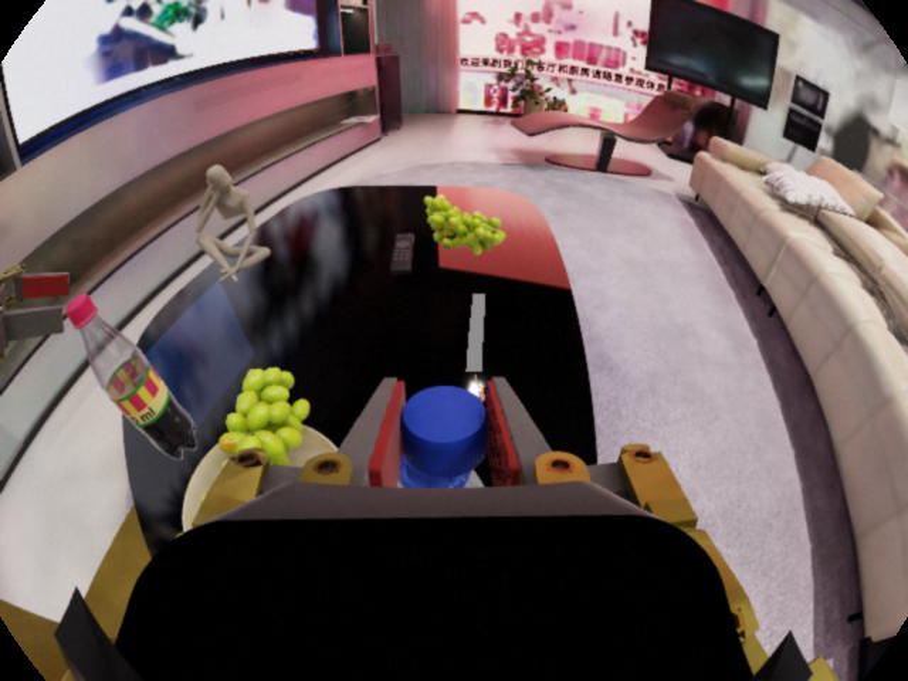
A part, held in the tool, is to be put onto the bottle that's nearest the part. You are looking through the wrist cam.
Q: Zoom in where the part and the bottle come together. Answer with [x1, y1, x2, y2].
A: [360, 360, 550, 550]
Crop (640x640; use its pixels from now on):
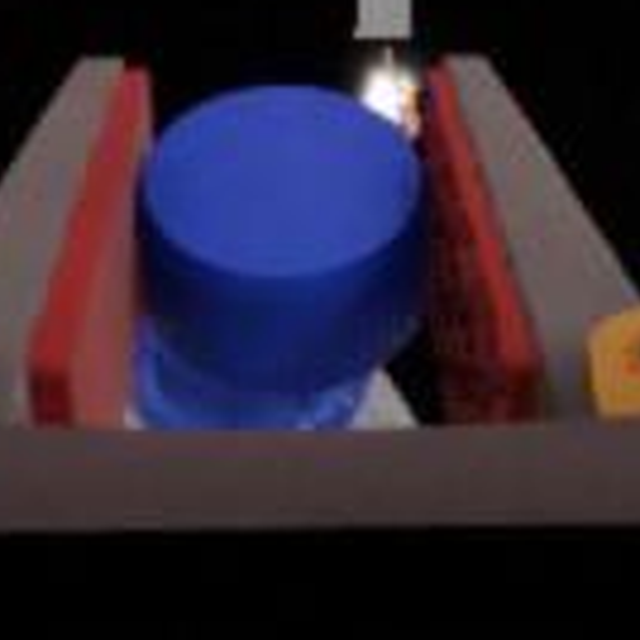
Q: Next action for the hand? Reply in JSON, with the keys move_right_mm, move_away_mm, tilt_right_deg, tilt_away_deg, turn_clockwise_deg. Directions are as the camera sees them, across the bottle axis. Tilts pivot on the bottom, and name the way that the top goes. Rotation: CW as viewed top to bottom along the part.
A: {"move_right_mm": -5.1, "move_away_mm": 5.2, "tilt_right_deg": -1, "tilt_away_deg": -12, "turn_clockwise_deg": 0}
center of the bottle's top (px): x=238, y=290
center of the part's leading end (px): x=285, y=281
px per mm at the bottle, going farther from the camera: 7.5
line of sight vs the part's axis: 41.4°
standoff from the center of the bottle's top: 10.2 mm
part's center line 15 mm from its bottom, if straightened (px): x=280, y=204
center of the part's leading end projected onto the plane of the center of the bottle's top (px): x=287, y=326
